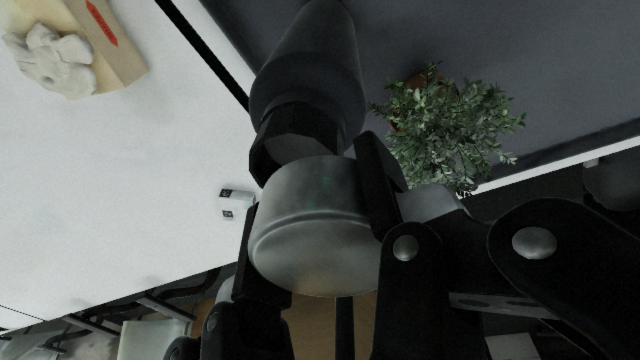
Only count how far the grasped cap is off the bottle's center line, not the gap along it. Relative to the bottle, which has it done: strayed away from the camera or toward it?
toward
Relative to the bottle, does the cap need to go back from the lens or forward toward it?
Back from the lens, 5 mm.
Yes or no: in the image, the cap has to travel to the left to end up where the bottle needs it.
Yes
